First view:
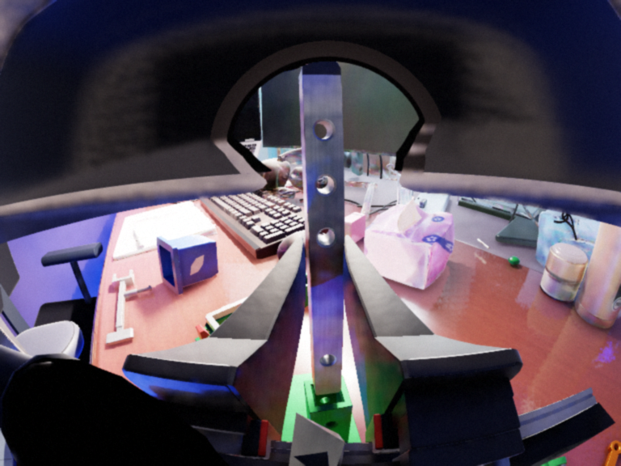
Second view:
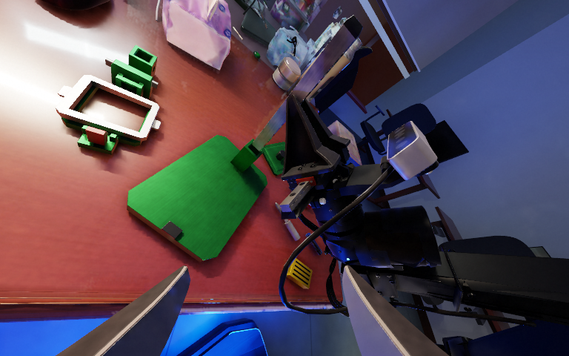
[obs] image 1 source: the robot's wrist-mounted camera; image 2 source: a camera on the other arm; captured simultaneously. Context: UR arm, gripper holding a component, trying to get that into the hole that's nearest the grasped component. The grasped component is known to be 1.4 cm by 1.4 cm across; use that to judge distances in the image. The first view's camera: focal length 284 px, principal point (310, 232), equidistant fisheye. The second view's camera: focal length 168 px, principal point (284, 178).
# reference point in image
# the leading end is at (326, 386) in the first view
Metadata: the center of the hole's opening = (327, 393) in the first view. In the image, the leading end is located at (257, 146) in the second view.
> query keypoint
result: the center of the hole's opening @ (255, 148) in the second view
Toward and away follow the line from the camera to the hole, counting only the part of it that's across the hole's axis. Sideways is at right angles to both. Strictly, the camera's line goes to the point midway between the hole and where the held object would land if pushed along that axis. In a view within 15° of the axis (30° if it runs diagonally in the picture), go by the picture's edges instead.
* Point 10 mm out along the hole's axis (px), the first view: (327, 382)
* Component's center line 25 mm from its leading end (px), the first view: (325, 354)
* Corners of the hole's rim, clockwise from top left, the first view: (311, 384), (337, 380), (343, 401), (315, 405)
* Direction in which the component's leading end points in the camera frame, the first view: [0.04, 0.95, 0.30]
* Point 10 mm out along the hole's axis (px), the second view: (259, 144)
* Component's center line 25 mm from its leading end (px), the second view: (267, 134)
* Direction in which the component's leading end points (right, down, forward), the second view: [-0.59, 0.47, 0.66]
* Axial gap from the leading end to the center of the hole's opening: 7.0 mm
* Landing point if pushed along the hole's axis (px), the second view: (255, 148)
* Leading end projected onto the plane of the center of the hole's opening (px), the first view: (326, 393)
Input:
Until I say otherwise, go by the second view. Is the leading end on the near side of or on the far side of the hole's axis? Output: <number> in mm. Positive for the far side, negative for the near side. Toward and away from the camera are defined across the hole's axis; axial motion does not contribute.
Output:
-0.6
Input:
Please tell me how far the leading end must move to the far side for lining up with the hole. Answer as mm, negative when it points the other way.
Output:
0.6
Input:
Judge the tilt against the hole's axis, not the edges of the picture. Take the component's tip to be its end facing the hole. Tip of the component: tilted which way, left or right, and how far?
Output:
4° to the right
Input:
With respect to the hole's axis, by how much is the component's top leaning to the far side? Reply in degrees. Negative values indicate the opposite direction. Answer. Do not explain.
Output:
1
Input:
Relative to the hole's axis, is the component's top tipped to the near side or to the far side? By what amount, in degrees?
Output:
1° to the far side
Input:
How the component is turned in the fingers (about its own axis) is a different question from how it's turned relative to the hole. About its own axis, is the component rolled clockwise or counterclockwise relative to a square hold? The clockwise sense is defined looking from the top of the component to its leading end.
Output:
Counterclockwise
